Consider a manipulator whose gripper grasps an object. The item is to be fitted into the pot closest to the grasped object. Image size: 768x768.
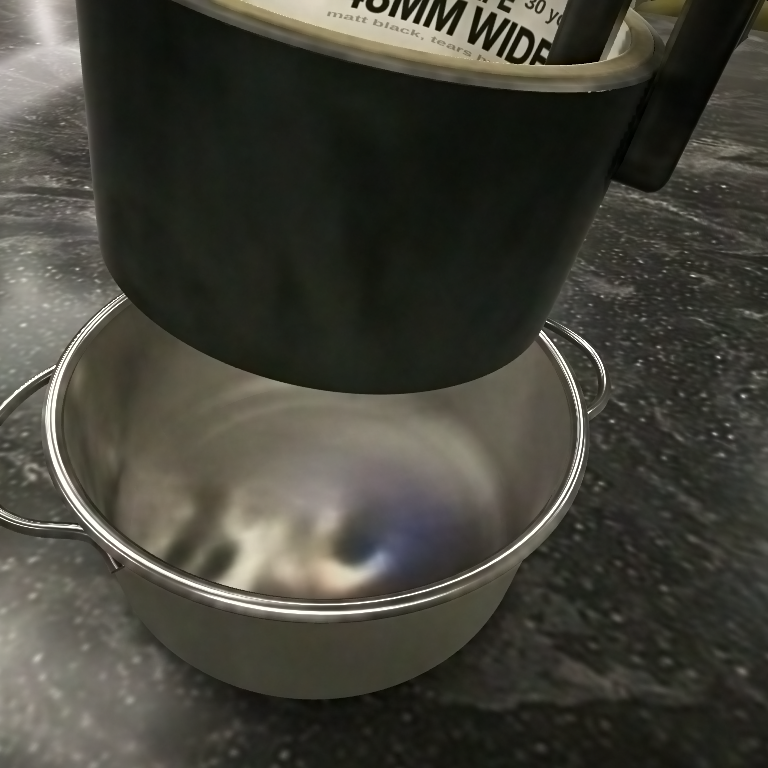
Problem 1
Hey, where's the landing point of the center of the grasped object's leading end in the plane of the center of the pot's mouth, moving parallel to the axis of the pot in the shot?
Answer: x=330, y=374

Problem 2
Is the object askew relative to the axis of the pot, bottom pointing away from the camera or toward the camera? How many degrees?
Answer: Away, 2 degrees

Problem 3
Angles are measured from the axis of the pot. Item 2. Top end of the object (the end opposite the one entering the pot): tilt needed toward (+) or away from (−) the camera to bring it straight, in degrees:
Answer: -2°

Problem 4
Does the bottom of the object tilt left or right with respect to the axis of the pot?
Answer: Left

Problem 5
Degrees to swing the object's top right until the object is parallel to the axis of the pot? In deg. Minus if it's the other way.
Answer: -7

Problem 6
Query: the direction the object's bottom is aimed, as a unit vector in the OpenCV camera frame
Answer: [-0.21, 0.70, 0.68]

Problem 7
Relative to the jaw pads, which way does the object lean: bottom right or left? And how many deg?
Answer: 0 degrees

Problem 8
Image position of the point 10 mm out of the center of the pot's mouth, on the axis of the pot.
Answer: x=329, y=339

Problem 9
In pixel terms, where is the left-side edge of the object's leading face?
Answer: x=106, y=198

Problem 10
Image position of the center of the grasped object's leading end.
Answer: x=337, y=236

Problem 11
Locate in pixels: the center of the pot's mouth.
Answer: x=327, y=373

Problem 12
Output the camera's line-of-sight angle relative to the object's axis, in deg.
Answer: 58 degrees

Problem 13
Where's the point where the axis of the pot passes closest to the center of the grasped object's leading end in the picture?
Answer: x=333, y=235

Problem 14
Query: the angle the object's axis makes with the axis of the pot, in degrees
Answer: 7 degrees
